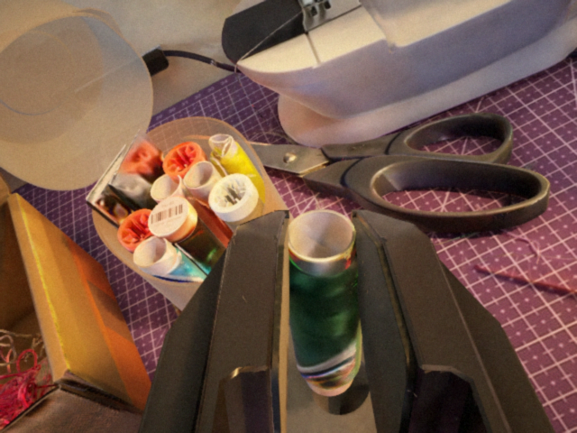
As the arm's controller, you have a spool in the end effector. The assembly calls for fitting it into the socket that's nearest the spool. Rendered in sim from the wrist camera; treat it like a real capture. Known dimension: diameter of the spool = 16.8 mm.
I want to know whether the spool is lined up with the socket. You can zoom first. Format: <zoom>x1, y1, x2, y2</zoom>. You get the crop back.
<zoom>190, 163, 460, 433</zoom>
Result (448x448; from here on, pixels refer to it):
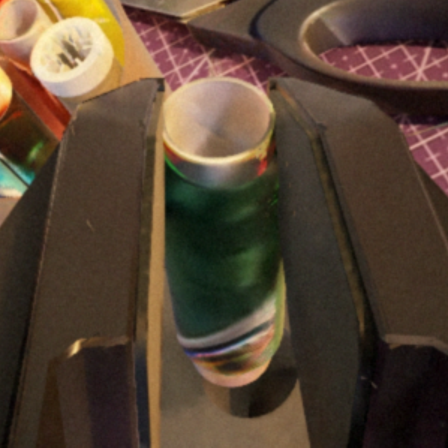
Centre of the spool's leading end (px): (230, 347)
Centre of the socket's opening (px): (248, 364)
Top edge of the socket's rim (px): (245, 314)
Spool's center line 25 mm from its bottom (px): (225, 264)
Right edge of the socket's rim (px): (299, 359)
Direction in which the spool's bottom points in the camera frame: [0.09, 0.69, 0.72]
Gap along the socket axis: 15.9 mm
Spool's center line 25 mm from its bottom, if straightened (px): (180, 292)
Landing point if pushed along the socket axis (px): (255, 375)
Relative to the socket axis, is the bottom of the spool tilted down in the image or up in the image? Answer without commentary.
Down
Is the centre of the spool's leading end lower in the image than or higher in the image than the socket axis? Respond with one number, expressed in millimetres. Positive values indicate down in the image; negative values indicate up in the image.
2.1
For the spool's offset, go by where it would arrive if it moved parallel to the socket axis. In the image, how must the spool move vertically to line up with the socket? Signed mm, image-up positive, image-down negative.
+2.1 mm
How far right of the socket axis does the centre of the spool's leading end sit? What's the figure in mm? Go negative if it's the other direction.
1.2
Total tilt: 17°
